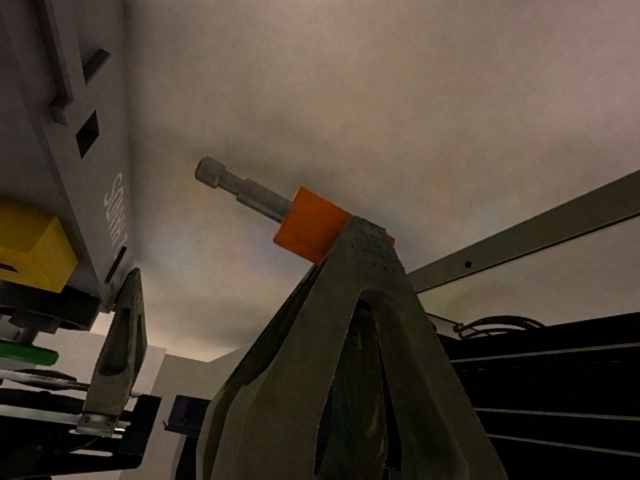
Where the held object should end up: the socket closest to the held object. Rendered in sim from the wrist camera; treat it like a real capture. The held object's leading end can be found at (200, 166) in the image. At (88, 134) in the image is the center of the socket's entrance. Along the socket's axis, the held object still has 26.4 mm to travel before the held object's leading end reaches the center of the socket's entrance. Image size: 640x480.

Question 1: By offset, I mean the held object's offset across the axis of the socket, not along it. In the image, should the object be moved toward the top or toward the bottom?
Bottom
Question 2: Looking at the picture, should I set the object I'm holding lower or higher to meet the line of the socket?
lower
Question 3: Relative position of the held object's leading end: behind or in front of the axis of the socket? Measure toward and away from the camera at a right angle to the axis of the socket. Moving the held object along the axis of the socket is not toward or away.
behind
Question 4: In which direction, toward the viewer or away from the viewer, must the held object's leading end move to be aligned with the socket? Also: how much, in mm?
toward, 4.4 mm
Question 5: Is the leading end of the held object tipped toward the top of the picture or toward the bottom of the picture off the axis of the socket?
up
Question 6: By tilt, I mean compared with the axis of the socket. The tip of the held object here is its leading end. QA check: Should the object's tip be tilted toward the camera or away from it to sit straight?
The tip should be tilted 10° toward the camera.
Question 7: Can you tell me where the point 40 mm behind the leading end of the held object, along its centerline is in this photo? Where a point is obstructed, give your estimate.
(318, 229)
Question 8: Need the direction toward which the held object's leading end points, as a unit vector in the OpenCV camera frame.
[-0.87, -0.46, -0.19]
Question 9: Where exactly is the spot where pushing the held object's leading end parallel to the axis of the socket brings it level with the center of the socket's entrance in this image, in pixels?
(99, 124)
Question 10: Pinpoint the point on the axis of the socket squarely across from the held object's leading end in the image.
(195, 177)
